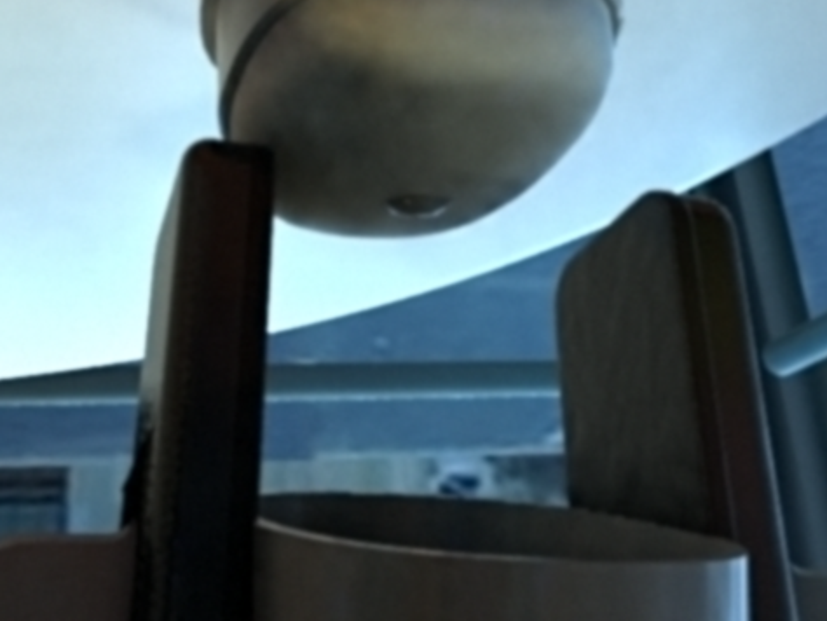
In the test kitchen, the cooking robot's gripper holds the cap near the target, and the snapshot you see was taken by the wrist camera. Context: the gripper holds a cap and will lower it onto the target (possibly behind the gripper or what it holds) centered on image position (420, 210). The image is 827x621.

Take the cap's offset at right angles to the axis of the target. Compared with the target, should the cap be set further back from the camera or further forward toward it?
Further forward
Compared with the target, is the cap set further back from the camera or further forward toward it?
Further back
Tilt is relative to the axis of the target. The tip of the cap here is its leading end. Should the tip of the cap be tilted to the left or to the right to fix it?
The tip should be tilted to the left.
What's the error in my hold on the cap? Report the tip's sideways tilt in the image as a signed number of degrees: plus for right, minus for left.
8°
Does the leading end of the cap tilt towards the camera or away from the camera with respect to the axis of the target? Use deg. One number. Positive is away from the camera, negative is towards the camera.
-11
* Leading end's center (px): (458, 518)
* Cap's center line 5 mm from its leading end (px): (456, 596)
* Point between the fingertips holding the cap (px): (433, 208)
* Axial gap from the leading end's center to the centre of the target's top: 22.0 mm
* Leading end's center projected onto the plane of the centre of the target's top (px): (429, 217)
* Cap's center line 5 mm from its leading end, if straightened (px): (466, 596)
